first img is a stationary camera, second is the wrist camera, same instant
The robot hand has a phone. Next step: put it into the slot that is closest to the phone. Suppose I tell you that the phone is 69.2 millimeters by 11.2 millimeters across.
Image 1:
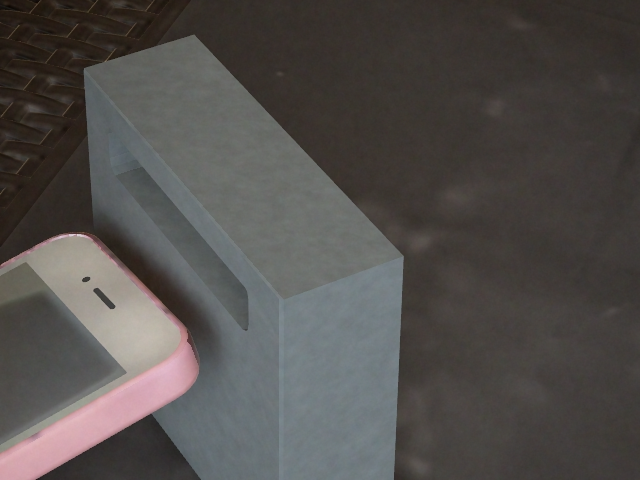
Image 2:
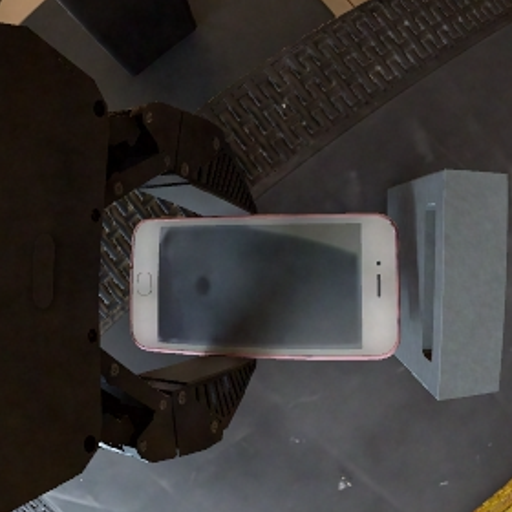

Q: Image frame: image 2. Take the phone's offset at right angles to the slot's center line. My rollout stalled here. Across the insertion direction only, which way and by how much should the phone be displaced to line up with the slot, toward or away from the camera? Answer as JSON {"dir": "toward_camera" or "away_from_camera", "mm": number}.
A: {"dir": "toward_camera", "mm": 15}

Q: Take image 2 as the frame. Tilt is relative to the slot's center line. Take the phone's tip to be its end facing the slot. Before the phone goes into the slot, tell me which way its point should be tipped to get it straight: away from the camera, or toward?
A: Away

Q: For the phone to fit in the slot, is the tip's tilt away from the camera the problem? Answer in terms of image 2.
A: No

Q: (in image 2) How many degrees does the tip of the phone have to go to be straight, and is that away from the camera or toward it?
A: 12°, away from the camera

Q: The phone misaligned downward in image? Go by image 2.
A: Yes
